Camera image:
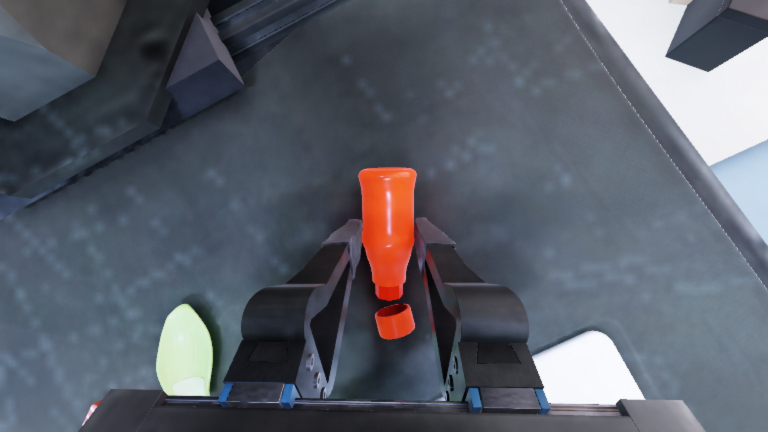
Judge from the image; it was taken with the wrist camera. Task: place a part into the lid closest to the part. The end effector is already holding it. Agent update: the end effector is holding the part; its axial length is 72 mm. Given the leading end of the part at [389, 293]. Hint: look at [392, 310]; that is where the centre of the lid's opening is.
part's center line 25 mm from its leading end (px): [388, 253]
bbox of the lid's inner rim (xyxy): [377, 304, 407, 316]
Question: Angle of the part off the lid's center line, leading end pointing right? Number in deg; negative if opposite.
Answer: -12.4
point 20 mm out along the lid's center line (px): [383, 275]
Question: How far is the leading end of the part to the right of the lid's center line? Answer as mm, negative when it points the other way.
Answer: 0.7
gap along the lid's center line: 7.8 mm
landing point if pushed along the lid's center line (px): [392, 307]
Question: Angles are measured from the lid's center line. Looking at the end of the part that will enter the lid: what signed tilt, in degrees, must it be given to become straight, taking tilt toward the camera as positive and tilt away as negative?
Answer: 15.1°
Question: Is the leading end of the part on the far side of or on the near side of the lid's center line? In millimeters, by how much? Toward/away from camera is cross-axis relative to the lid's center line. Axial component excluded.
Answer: far side, 5.7 mm
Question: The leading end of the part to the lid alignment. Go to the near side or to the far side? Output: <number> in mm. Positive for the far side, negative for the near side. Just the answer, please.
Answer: -5.7
